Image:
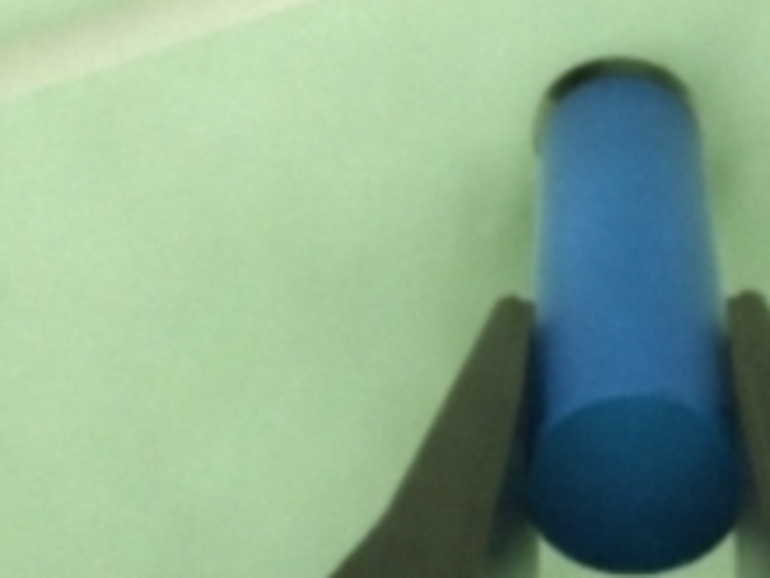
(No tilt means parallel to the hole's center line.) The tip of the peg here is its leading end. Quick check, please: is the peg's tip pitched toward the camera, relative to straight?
No

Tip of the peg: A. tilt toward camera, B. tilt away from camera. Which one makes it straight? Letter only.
A
